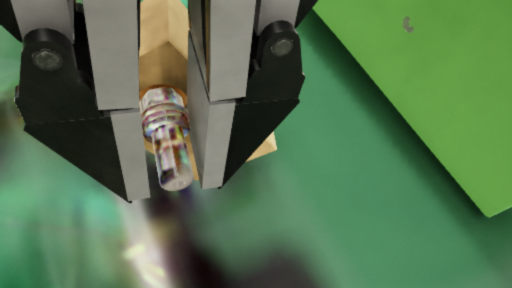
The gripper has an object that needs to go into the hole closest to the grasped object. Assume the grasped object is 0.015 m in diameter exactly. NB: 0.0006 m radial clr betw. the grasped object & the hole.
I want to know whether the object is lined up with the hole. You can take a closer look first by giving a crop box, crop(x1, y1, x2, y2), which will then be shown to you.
crop(60, 20, 240, 200)
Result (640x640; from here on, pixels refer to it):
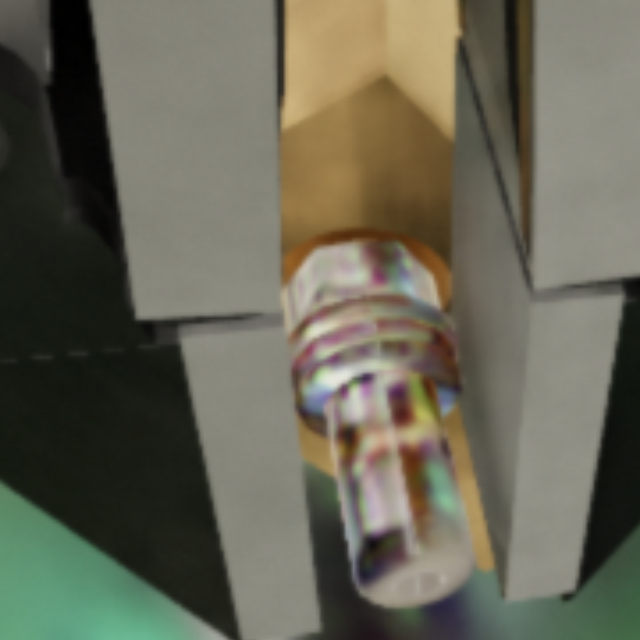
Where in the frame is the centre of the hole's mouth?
[365, 286]
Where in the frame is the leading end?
[356, 279]
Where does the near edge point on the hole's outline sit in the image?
[365, 228]
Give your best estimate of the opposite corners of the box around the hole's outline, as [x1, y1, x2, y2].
[275, 228, 452, 339]
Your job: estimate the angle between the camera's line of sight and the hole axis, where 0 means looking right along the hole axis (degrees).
50 degrees
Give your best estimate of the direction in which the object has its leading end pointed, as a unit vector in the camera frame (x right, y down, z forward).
[-0.28, -0.84, 0.47]
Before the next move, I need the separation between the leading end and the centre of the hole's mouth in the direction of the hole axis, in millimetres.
3.5 mm
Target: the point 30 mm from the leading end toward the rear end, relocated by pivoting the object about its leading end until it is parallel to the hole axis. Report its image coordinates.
[356, 572]
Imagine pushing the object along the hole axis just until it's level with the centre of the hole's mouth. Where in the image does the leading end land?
[356, 250]
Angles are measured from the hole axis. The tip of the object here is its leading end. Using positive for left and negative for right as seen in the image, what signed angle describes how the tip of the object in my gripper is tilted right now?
9°
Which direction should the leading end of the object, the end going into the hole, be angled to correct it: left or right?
right
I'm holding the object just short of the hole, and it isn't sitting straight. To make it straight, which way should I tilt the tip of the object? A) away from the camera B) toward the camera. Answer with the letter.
A
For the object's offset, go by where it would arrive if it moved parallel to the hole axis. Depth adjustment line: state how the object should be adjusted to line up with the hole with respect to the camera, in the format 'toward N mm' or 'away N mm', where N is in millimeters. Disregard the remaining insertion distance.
away 5.1 mm
